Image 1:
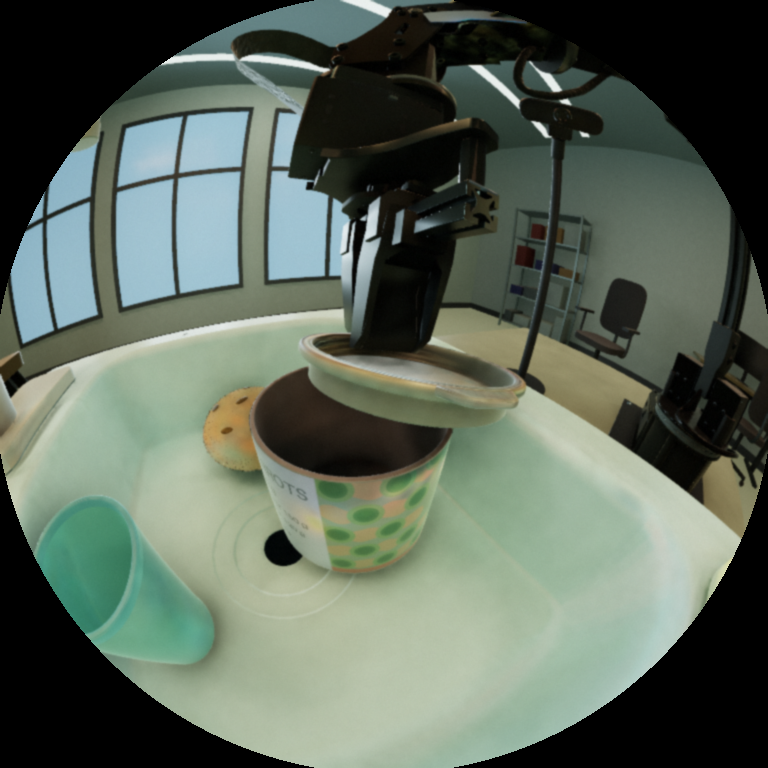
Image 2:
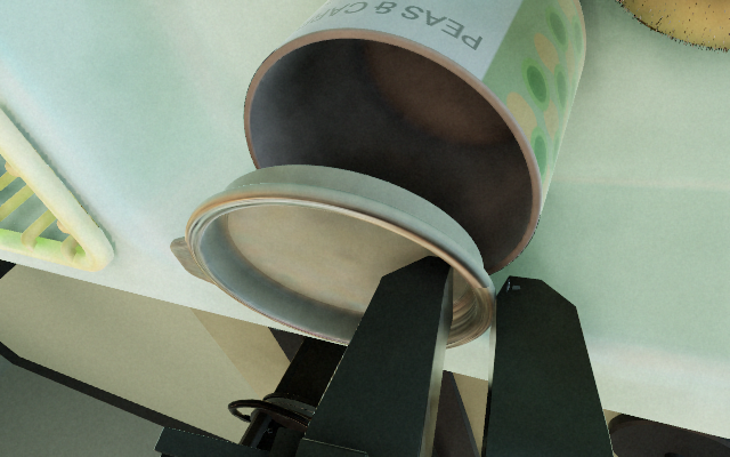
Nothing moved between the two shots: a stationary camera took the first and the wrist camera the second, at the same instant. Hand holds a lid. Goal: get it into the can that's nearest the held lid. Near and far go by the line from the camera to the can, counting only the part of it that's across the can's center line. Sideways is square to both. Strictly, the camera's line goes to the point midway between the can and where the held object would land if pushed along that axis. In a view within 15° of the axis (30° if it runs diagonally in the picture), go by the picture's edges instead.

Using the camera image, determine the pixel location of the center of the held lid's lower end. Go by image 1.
(408, 383)

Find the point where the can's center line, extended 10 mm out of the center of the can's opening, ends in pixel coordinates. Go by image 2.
(358, 215)

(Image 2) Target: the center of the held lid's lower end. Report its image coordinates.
(347, 253)

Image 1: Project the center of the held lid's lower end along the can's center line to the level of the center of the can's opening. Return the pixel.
(406, 405)

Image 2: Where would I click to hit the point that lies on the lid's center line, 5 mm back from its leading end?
(341, 273)

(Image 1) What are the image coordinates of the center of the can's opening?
(351, 402)

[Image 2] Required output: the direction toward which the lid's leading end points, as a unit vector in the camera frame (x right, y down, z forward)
[0.23, -0.82, 0.52]

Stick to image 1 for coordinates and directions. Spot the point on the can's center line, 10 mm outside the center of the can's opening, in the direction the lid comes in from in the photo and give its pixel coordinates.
(352, 373)

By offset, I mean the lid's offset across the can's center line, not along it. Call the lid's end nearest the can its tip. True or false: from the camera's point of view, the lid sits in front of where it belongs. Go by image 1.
False

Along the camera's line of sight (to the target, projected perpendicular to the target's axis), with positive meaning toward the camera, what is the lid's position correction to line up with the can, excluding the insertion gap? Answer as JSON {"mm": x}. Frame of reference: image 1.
{"mm": 1}

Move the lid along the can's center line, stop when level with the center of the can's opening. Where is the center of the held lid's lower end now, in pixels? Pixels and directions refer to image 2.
(361, 228)

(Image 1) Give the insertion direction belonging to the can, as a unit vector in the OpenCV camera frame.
[-0.07, 0.88, 0.48]

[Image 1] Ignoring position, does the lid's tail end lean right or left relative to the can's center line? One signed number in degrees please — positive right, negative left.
5

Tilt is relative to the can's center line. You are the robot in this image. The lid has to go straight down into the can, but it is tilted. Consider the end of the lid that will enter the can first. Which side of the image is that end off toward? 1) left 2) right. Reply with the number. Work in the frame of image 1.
1

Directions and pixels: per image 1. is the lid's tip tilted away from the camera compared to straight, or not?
no

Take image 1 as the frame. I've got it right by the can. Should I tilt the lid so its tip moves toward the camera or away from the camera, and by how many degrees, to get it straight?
Tip away from the camera, 12°

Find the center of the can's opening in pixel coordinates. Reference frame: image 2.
(379, 181)

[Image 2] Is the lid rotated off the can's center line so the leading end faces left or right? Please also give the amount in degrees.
Left, 12°
